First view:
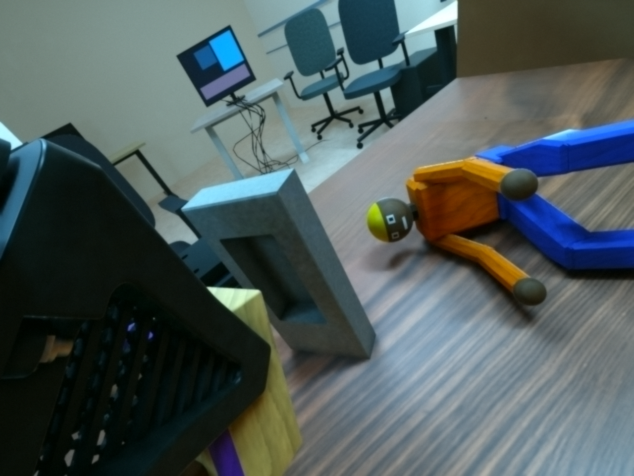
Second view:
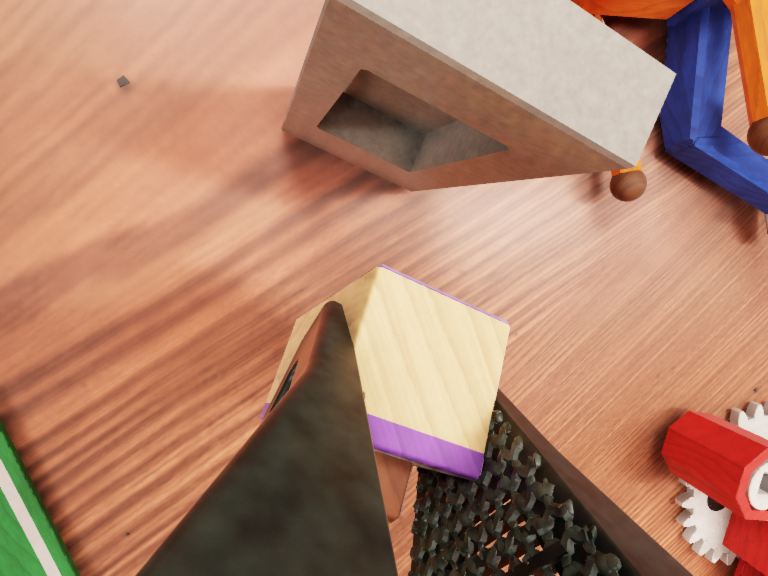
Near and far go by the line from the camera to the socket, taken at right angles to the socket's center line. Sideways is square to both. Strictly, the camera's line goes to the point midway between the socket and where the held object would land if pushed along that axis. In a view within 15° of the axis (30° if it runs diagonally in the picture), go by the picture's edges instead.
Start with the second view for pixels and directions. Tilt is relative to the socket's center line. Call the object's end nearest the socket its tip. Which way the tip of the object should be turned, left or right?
It should be turned to the right.

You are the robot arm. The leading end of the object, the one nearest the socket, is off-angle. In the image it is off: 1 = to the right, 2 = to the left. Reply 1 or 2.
2

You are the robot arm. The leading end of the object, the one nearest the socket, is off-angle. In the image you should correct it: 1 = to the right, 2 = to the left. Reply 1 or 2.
1

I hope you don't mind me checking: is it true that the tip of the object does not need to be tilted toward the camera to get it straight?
No

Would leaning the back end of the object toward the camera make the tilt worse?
Yes

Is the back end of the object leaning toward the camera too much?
Yes

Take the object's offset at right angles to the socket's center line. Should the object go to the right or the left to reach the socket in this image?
The left

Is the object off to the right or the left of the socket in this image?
The right

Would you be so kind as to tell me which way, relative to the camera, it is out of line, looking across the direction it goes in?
Toward the camera

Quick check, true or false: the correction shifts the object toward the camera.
False
